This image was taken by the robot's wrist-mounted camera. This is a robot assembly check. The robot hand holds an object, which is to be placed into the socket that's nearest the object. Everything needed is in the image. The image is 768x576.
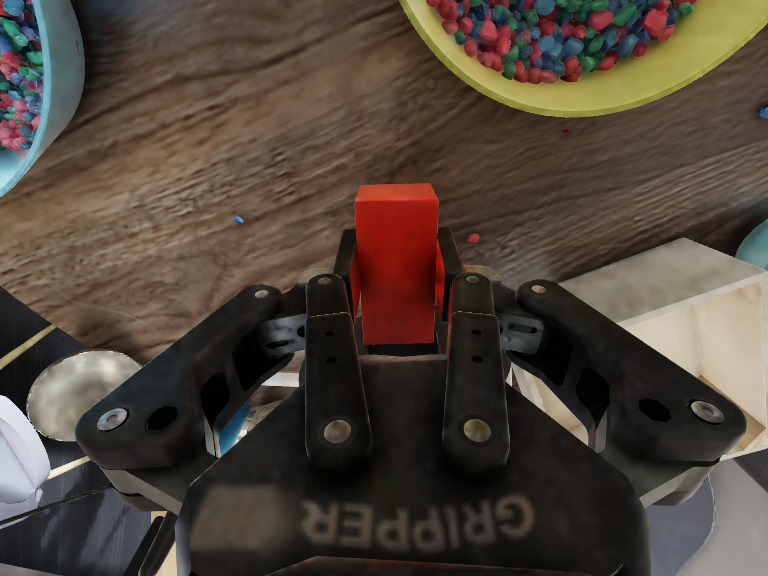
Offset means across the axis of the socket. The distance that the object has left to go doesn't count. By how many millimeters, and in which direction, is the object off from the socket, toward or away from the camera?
4.0 mm away from the camera
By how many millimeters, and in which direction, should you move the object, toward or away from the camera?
4.0 mm toward the camera
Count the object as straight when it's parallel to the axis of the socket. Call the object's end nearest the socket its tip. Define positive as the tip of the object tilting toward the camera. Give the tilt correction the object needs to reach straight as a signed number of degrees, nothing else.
2
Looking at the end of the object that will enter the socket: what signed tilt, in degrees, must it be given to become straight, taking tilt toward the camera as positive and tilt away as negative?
2°
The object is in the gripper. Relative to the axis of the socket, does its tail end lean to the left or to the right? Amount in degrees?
7° right
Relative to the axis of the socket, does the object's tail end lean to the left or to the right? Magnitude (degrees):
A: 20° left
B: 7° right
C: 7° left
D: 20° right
B
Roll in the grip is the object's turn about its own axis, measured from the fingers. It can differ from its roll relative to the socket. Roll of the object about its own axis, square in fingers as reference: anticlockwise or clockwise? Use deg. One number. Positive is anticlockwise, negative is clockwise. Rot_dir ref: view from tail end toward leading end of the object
0
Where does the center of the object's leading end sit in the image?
x=397, y=325
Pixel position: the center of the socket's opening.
x=401, y=353
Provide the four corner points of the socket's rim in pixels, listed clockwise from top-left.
x=365, y=337, x=435, y=328, x=446, y=372, x=361, y=382
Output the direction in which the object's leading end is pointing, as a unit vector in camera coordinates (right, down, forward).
[0.03, 0.90, 0.44]
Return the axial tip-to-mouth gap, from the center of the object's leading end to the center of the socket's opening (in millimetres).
11.9
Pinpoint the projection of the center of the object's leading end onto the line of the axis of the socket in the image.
x=398, y=330
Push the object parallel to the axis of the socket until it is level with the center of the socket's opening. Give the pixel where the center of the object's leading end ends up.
x=401, y=348
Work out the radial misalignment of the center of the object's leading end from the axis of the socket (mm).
4.0
